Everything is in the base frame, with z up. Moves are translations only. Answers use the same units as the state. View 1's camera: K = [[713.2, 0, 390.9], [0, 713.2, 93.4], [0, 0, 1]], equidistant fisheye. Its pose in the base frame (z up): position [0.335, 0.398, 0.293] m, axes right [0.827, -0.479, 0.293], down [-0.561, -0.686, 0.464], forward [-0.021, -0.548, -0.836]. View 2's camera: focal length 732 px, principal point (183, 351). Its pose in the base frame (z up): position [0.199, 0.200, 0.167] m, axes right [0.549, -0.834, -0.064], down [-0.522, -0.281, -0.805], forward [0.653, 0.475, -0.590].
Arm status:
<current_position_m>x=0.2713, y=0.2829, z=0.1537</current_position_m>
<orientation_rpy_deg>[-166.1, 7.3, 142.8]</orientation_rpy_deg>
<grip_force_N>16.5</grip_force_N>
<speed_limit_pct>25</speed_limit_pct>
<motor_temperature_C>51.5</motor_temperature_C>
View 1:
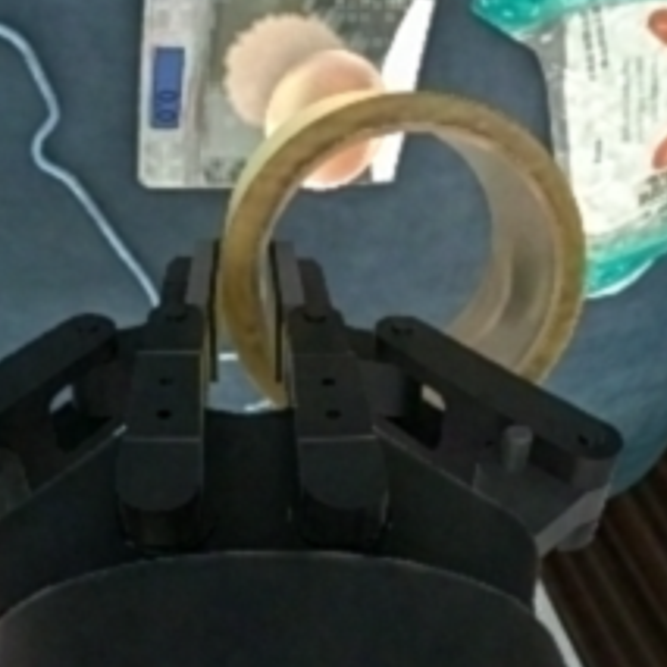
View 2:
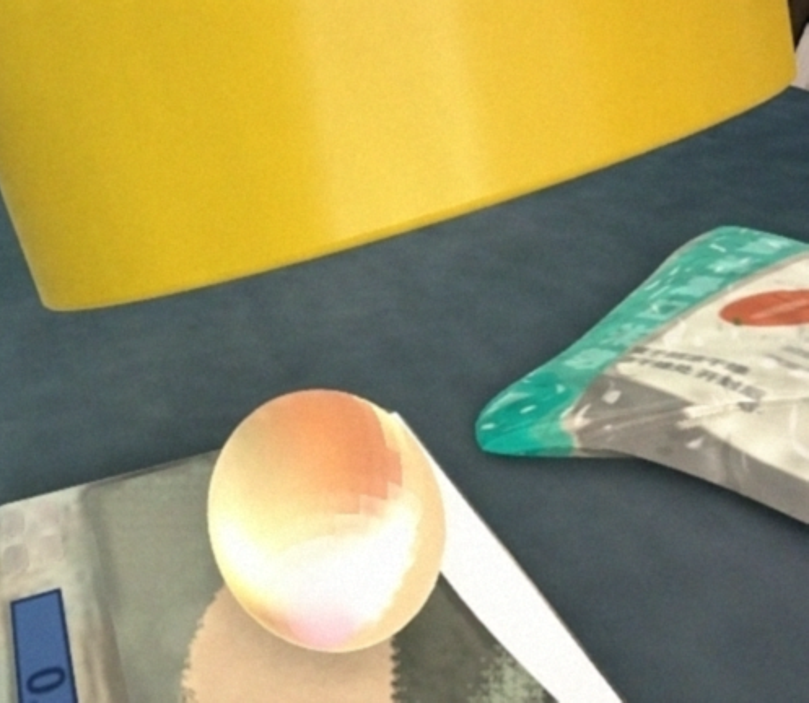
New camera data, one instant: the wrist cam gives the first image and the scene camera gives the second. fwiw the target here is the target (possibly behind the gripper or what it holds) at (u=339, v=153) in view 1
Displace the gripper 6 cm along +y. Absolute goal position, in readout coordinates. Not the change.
x=0.2713, y=0.3429, z=0.1537
